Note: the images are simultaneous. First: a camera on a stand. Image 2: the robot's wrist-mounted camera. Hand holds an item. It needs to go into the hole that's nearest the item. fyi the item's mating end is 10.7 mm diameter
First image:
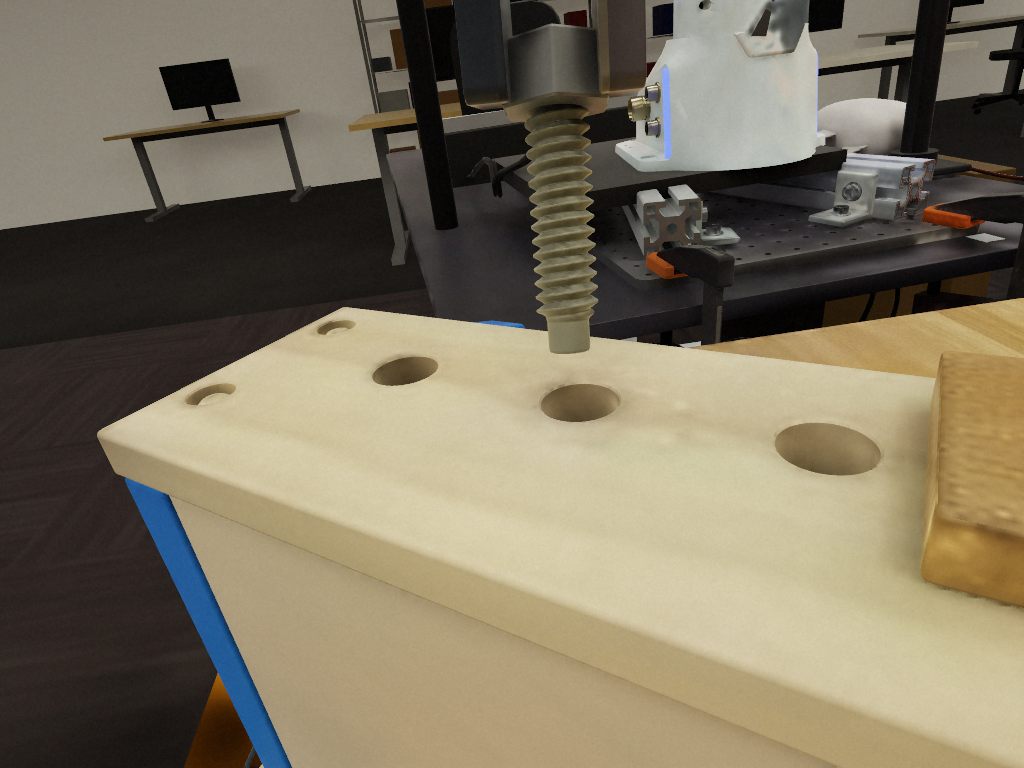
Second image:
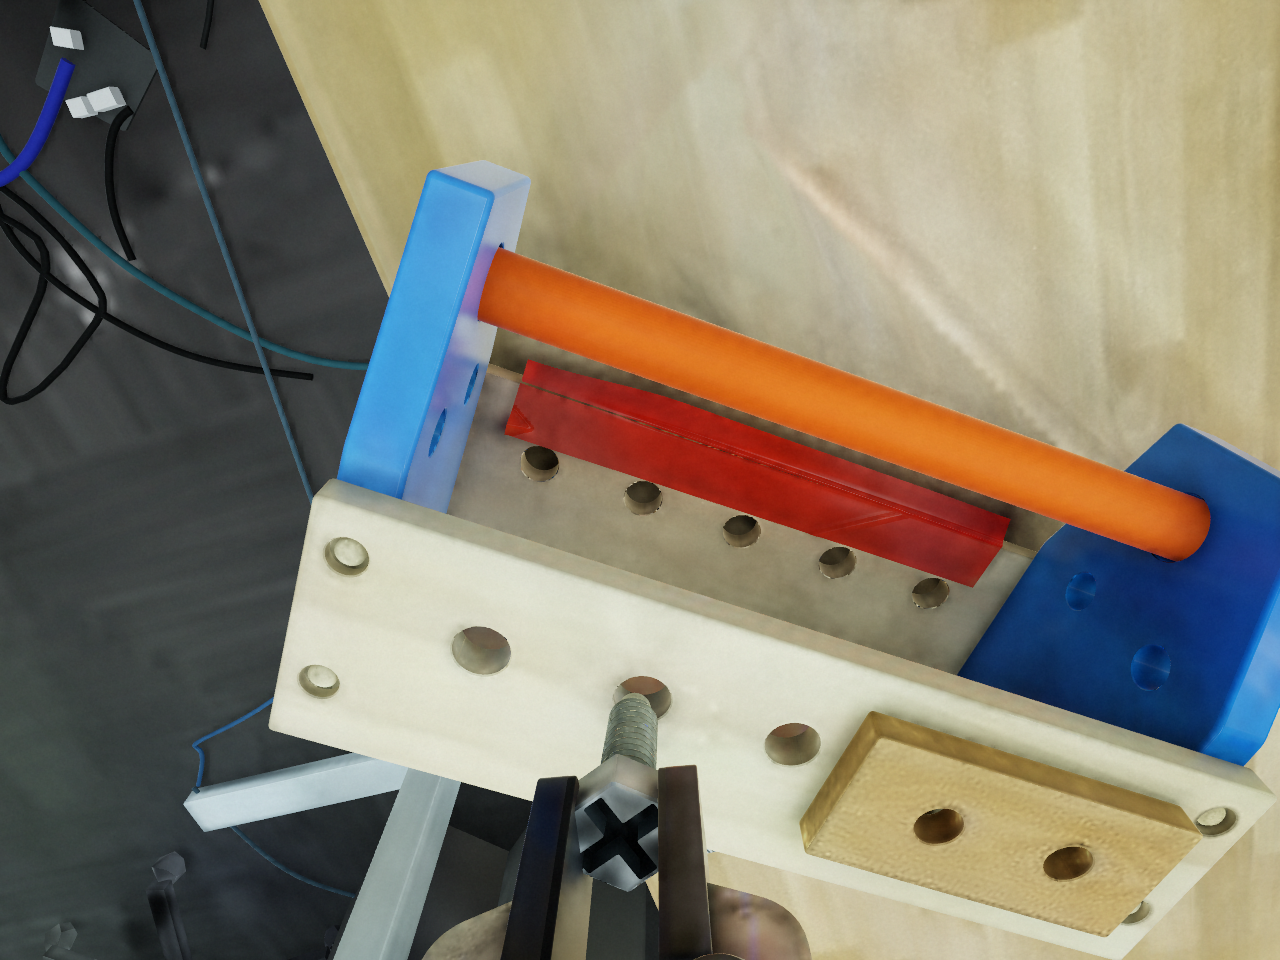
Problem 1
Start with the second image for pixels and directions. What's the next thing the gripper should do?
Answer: Tilt the item's tail end 17.3° away from the camera, pivoting on its leading end. Move the item 1.8 mm right and 4.5 mm away from the camera. Then guide it straight in.
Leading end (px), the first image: [569, 351]
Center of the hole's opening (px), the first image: [579, 400]
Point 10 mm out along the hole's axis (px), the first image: [575, 349]
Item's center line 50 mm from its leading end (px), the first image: [552, 52]
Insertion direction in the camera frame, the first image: [0.12, 0.88, 0.46]
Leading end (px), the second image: [634, 706]
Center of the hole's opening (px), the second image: [642, 699]
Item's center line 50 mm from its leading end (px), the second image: [621, 834]
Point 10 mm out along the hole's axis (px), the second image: [641, 729]
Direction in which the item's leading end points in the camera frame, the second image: [0.04, -0.13, 0.99]
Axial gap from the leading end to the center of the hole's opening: 7.6 mm
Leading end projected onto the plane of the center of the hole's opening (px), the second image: [635, 685]
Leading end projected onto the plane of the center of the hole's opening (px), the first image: [572, 388]
